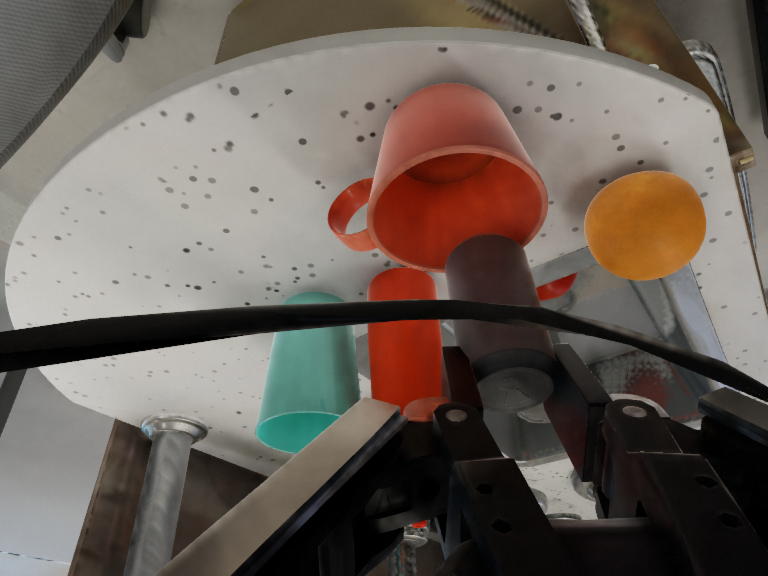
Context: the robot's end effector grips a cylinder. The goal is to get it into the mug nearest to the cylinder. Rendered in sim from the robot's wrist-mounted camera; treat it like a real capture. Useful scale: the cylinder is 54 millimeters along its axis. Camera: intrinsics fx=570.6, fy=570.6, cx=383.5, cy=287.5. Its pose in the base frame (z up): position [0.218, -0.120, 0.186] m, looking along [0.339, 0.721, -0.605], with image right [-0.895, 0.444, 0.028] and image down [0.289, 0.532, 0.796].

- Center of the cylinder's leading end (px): (483, 258)
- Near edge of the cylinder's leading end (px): (479, 231)
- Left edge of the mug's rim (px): (375, 232)
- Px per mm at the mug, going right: 3.1
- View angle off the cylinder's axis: 43.9°
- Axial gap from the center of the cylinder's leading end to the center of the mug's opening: 3.3 mm
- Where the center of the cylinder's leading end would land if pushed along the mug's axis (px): (482, 250)
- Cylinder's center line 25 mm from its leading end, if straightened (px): (494, 318)
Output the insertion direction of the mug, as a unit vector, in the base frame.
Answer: [0.00, 0.00, -1.00]
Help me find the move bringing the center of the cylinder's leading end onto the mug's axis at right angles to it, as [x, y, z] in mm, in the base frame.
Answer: [2.3, -19.4, 0.0]
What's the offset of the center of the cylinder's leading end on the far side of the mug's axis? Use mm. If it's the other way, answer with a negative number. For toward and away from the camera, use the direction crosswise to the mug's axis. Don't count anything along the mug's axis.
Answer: 18.4
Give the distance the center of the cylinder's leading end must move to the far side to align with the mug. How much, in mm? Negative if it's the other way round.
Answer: -18.4
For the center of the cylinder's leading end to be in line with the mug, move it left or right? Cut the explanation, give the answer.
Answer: Left
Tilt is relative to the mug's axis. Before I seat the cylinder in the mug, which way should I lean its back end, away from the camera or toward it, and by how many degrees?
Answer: Away from the camera, by 7.0 degrees.
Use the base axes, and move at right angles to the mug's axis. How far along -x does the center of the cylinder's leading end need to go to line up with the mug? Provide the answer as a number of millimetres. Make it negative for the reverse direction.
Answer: -2.3
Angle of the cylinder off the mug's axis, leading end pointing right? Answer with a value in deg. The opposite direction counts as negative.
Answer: -1.4
